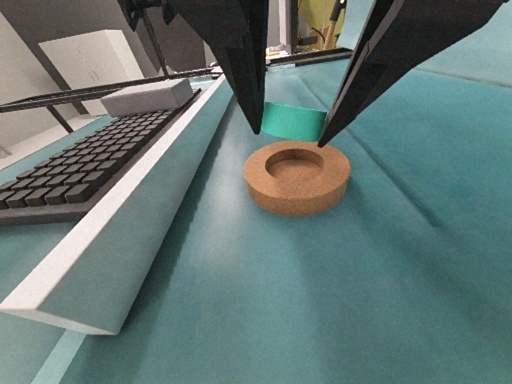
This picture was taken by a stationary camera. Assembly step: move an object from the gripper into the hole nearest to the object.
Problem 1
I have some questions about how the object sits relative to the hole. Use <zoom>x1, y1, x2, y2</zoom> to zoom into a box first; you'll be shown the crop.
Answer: <zoom>230, 80, 370, 220</zoom>
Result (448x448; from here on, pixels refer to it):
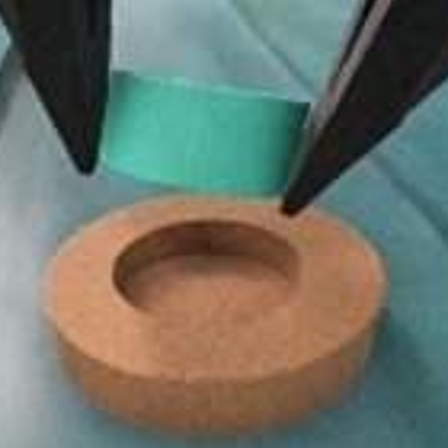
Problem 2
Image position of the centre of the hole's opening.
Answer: [204, 265]
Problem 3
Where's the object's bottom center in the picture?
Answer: [189, 175]
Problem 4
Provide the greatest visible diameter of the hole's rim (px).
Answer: 193 px
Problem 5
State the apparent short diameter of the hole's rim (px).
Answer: 105 px
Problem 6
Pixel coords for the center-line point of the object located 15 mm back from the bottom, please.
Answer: [205, 105]
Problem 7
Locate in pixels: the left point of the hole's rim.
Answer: [111, 268]
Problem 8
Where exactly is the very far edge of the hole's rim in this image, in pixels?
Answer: [203, 219]
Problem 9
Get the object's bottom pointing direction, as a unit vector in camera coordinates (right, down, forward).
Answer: [-0.15, 0.87, 0.46]
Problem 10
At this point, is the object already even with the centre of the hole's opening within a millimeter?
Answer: no
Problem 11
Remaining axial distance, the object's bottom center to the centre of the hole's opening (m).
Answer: 0.0214 m
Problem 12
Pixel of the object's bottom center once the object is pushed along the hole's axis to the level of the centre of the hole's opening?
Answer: [190, 254]
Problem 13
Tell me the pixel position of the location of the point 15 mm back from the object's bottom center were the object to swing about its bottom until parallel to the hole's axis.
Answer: [189, 108]
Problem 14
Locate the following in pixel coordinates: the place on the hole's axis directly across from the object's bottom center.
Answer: [205, 184]
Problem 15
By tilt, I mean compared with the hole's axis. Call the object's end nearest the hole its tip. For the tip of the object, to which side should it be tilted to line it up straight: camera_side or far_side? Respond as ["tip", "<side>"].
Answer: ["tip", "far_side"]
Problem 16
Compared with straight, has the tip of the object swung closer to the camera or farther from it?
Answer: closer
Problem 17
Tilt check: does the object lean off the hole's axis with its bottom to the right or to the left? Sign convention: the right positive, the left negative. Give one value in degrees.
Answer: -14
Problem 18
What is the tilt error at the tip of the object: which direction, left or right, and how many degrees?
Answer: Left, 14°
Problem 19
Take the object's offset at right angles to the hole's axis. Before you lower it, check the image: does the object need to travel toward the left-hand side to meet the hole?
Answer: No
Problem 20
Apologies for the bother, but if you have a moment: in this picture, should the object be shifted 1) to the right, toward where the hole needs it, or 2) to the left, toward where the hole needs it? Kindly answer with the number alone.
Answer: 1
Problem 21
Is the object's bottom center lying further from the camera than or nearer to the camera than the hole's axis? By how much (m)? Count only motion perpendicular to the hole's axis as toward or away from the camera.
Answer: further, 0.0055 m
